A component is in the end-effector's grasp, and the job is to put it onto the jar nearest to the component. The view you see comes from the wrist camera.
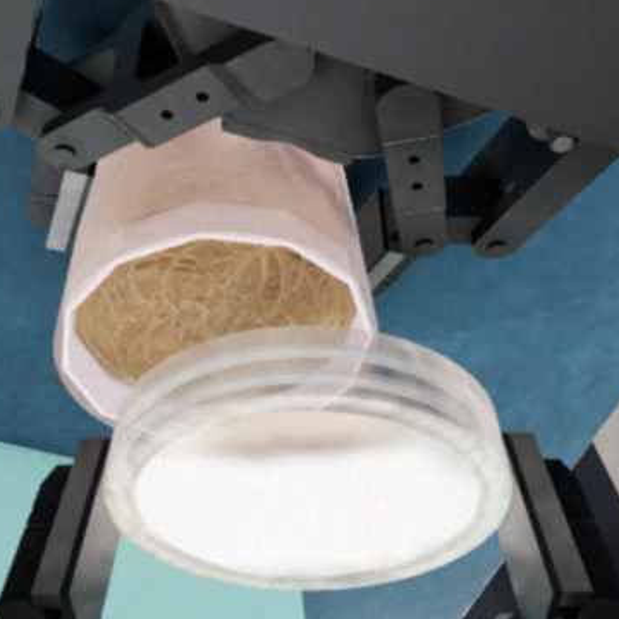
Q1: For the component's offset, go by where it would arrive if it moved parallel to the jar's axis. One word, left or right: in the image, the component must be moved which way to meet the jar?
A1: left
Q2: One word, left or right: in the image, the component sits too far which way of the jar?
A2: right
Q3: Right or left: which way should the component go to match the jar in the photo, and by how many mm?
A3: Left, 19 mm
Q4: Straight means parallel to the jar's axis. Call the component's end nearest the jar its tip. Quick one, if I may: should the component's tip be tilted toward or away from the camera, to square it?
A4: Away
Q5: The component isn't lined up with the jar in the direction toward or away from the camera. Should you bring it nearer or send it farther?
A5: Nearer
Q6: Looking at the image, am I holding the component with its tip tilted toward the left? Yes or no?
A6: No
